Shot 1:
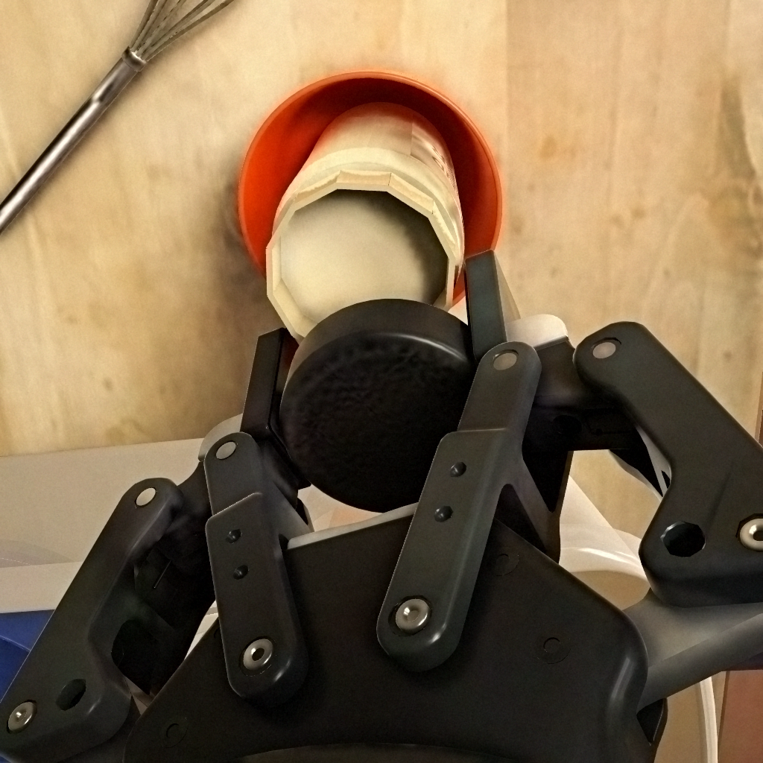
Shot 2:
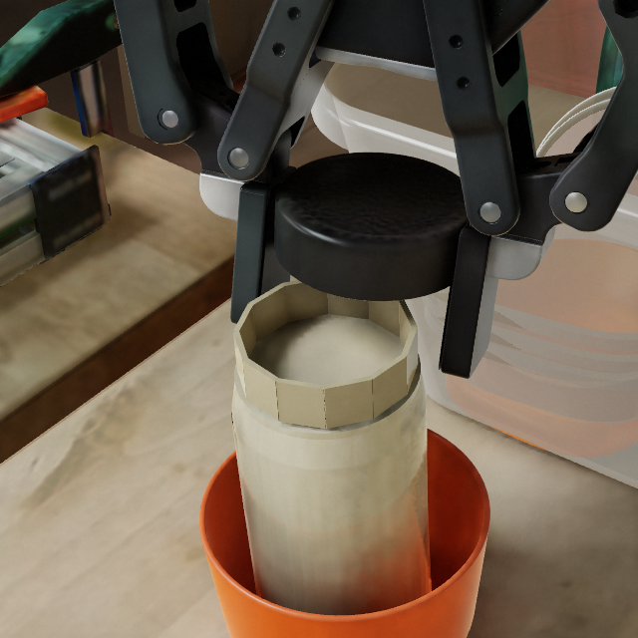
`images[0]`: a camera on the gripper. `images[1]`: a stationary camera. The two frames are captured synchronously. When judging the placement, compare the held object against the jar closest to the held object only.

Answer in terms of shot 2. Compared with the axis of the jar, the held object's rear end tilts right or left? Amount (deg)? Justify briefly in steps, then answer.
Leading end at (373, 250)
10 mm back along its center line: (376, 214)
If it were straight, that would be at (372, 216)
The difference has a component of 3.8 px right
At about 4.16 px/mm, that's 3.8 / 4.16 = 0.9 mm
Its rear end leans asin(0.9 / 10) = 5° that way, so its leading end points left
Final answer: 5 degrees right
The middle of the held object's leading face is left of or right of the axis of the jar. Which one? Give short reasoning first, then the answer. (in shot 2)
Leading end at (373, 250), jar at (325, 328)
Gap along the axis ≈ 5.1 mm
Pushed straight on, it lands at (374, 267)
Its miss has a component of 51.3 px right
Scale that way ≈ 4.16 px/mm
Offset = 51.3 / 4.16 = 12.3 mm
Final answer: Right
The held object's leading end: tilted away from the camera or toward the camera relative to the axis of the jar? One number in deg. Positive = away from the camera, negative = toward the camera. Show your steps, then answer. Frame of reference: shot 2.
If it were straight, the held object would be seen about 55° from end-on
It's seen about 61° from end-on
Its rear end leans 61 - 55 = 6° away from the camera, so its leading end points toward the camera
Final answer: -6
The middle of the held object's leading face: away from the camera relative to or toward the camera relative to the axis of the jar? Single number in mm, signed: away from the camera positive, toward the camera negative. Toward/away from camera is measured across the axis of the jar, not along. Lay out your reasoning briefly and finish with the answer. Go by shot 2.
Shot 2: leading end at (373, 250), jar at (325, 328)
Shot 1: leading end at (393, 391), jar at (360, 277)
Let g be the gap along the axis, d the offset away from shot 2's camera, and s the offset to the right in shot 2
s ≈ 12.3 mm
In shot 2 it looks 18.4 mm out along the axis: 0.79 g + 0.61 d - 0.01 s = 18.4
In shot 1 it looks 13.5 mm across the axis (right is positive): 0.85 d - 0.53 s = 13.5
Solving: g = 5.3 mm, d = 23.6 mm
Final answer: 23.6
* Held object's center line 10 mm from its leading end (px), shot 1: (391, 417)
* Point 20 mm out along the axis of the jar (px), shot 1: (352, 311)
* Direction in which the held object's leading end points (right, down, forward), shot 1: [0.06, -0.56, 0.83]
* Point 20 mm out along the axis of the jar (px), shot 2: (321, 258)
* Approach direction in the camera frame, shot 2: [0.05, 0.79, 0.61]
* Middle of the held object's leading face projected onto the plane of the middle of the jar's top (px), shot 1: (394, 381)
